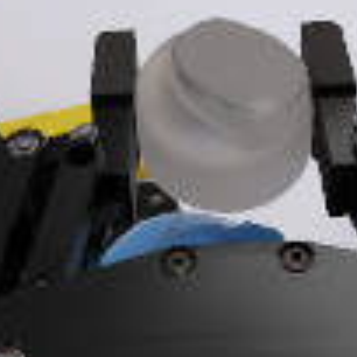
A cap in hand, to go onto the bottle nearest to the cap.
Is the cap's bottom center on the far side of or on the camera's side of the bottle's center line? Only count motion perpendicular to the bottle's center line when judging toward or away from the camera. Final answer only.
far side

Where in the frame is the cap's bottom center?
(224, 135)

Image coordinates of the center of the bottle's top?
(252, 261)

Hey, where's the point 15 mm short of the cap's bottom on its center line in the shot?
(222, 82)

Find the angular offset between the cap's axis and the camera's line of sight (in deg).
37

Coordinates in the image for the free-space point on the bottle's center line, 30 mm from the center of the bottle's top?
(250, 169)

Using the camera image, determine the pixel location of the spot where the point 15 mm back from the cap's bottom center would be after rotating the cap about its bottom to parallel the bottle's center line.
(222, 82)

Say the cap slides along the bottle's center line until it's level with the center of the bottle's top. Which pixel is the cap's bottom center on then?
(228, 225)
